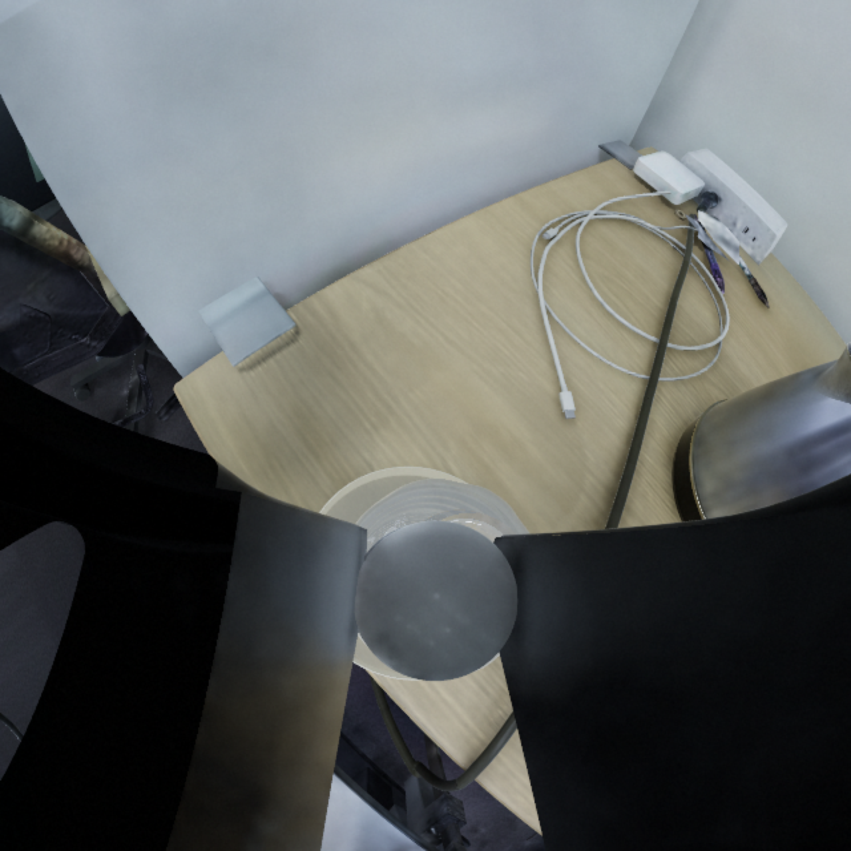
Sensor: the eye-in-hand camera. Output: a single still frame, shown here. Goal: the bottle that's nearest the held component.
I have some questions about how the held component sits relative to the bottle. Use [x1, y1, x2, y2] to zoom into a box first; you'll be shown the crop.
[280, 430, 580, 730]
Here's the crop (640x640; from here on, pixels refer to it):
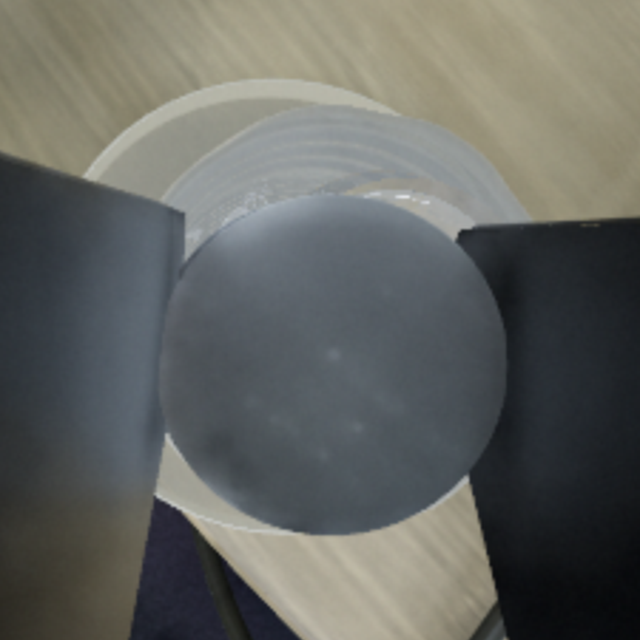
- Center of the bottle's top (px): [409, 302]
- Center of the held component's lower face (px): [320, 361]
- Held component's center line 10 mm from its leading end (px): [334, 365]
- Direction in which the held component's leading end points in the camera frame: [-0.09, 0.36, 0.93]
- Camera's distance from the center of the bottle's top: 9.0 cm
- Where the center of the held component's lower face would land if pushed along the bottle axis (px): [310, 358]
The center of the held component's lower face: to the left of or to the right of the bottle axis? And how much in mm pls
Left, 10 mm
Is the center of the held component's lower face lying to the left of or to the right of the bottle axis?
Left
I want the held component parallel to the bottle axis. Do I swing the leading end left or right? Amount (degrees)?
0 degrees
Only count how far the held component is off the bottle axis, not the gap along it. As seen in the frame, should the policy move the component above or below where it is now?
Above
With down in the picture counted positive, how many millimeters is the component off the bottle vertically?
5 mm
